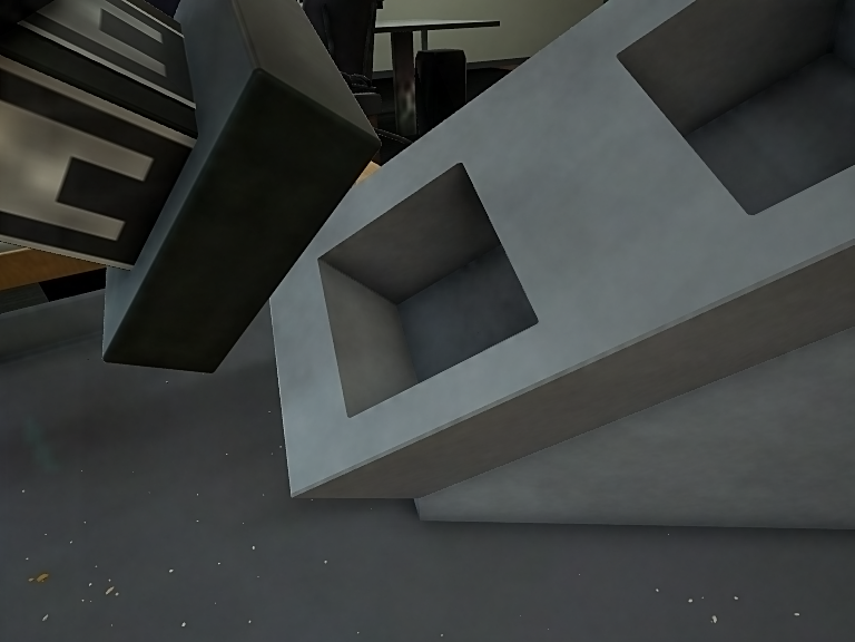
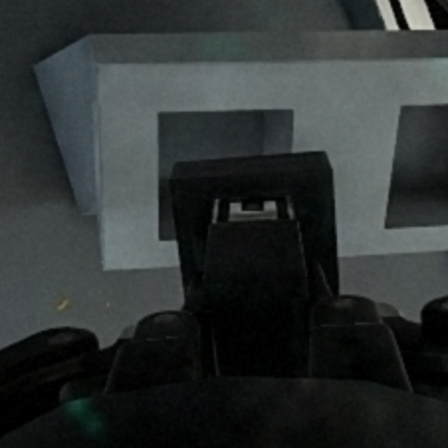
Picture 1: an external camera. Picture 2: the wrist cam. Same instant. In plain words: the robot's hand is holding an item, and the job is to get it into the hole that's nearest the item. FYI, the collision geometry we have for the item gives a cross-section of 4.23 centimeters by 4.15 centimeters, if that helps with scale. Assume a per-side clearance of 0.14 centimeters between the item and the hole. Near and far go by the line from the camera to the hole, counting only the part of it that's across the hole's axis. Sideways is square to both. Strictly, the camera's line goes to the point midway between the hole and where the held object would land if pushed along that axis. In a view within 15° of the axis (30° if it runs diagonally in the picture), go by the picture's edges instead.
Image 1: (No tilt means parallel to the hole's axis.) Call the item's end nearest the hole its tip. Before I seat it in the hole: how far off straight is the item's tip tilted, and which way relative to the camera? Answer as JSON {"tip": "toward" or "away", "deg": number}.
{"tip": "toward", "deg": 7}

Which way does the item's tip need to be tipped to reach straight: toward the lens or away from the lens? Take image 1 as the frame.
Away from the lens, by 7°.

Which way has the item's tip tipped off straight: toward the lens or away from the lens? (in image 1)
Toward the lens, by 7°.

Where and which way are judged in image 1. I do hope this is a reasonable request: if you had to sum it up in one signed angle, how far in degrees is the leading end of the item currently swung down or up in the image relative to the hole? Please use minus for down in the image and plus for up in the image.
+12°

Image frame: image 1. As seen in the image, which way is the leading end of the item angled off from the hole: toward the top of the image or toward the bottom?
top

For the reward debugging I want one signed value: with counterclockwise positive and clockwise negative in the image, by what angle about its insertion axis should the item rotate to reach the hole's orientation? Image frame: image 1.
-7°

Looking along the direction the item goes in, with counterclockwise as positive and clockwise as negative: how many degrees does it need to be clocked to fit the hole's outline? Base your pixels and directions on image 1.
-7°

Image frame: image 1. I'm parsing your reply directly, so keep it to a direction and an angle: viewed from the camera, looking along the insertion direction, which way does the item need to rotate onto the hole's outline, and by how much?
clockwise 7°
